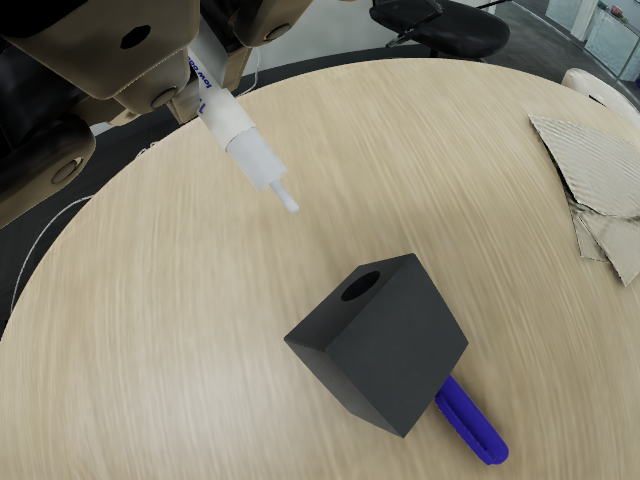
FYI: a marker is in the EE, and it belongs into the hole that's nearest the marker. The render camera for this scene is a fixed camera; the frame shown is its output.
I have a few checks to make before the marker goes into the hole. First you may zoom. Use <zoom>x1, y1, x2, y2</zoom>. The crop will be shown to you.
<zoom>200, 130, 450, 380</zoom>
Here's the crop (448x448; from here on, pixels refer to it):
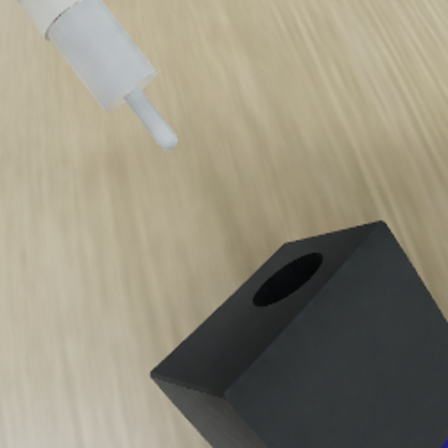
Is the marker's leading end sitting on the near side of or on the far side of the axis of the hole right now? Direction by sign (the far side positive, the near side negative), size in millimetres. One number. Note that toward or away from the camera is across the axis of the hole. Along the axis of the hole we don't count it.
2
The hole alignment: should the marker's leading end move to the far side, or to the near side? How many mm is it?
Near side, 2 mm
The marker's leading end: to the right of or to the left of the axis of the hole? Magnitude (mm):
Left, 2 mm
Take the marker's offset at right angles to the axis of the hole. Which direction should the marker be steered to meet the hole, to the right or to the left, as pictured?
It should be steered to the right.
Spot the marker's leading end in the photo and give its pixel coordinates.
[173, 148]
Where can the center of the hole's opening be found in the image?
[287, 279]
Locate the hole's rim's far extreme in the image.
[279, 269]
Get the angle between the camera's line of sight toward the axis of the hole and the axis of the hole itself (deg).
72 degrees
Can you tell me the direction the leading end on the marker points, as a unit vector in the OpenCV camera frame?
[0.60, 0.79, 0.10]
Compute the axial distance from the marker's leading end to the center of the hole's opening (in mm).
26 mm
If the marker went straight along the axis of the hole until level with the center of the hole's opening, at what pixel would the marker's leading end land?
[273, 283]
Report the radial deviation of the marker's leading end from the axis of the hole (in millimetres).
3 mm
